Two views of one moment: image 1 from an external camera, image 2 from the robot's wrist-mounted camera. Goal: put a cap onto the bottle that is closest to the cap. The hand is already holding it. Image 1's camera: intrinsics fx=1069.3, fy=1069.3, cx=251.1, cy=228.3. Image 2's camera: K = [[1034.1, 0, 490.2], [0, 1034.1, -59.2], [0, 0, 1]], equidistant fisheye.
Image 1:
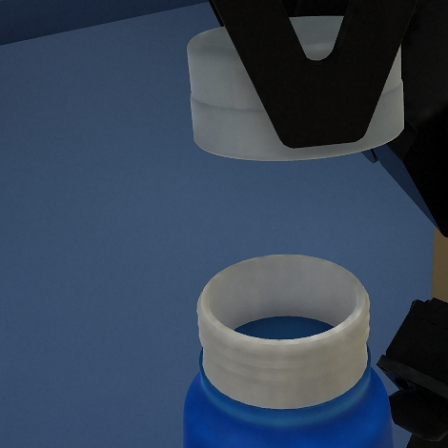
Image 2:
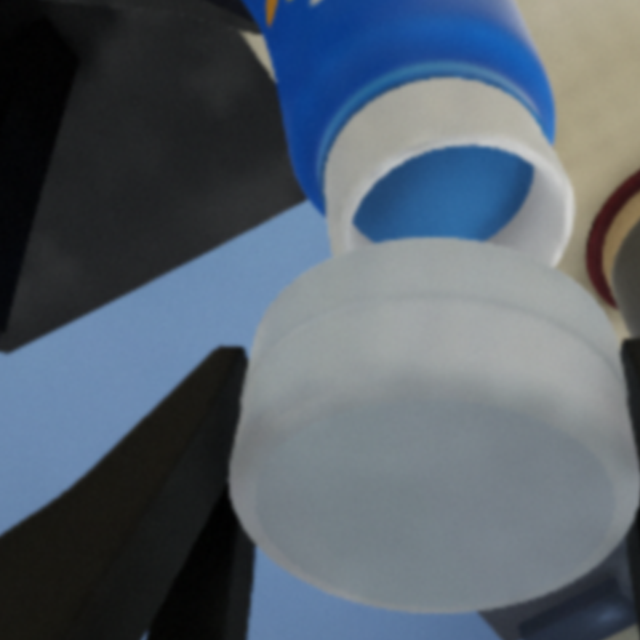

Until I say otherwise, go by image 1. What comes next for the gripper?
Tilt the cap's rear end 10° nearer to the camera, pivoting on its leading end. Shift the cap 4 mm to the left and 9 mm nearer to the camera. Then guide it straight on.
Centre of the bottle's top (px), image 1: [282, 296]
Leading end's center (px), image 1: [298, 133]
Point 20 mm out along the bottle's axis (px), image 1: [279, 210]
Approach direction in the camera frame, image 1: [0.04, 0.87, 0.49]
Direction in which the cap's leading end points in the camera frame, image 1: [0.07, 0.94, 0.32]
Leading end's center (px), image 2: [436, 375]
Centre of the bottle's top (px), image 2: [456, 236]
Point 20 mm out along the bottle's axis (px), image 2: [486, 329]
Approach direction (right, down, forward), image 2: [-0.22, -0.35, 0.91]
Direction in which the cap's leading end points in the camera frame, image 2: [-0.03, -0.37, 0.93]
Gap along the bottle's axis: 32 mm
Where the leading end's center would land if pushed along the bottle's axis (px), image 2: [395, 213]
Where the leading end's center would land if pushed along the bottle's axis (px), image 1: [301, 272]
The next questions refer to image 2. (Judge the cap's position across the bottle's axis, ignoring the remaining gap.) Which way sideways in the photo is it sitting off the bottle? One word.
left
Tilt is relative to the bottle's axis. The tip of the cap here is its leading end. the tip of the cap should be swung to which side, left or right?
left
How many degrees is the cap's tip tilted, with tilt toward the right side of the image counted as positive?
10°
